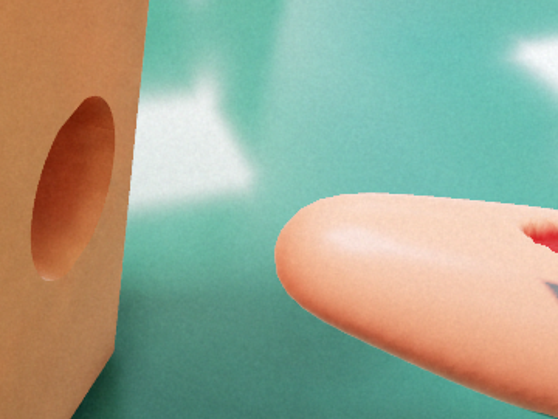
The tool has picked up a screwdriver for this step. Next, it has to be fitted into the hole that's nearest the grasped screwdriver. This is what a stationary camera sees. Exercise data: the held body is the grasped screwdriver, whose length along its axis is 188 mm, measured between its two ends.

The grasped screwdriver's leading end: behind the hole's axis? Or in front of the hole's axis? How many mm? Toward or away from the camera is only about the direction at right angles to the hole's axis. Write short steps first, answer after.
Leading end at (277, 240), hole at (76, 192)
Gap along the axis ≈ 27.8 mm
Pushed straight in, it lands at (99, 192)
Its miss has a component of 21.9 px away from the viewer
Scale that way ≈ 2.27 px/mm
Offset = 21.9 / 2.27 = 9.6 mm
=> behind, 9.6 mm
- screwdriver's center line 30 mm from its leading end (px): (526, 306)
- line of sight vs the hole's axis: 69°
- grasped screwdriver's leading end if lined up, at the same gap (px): (270, 245)
